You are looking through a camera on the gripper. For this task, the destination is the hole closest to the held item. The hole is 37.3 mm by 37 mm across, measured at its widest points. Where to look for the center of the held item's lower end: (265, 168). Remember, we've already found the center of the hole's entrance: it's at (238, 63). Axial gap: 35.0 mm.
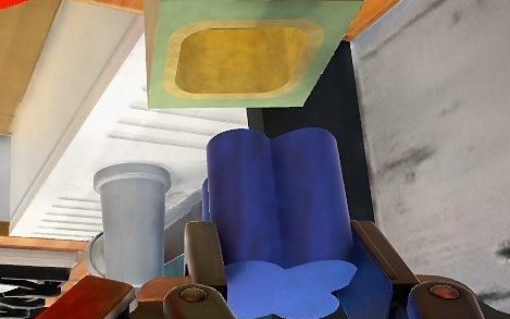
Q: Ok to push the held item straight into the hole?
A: No. Tilt the held item's tail end 15 degrees away from the camera, pivoting on its leading end. Turn it 3 degrees clockwise, as seen from its tail end. Move the held item 5.3 mm left and 1.9 mm away from the camera. Then push it straight in.

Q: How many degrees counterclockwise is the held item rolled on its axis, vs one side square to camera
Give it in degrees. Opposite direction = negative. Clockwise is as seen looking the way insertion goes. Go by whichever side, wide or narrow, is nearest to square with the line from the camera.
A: -12

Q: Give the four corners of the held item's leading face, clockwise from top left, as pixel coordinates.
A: (208, 127), (343, 126), (314, 202), (199, 203)

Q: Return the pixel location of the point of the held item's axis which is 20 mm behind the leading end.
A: (271, 228)

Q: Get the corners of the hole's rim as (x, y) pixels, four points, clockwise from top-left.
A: (183, 28), (317, 27), (283, 92), (172, 94)

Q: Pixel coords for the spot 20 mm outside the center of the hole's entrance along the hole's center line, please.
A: (243, 124)

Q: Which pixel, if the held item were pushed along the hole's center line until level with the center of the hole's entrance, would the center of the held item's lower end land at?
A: (256, 58)
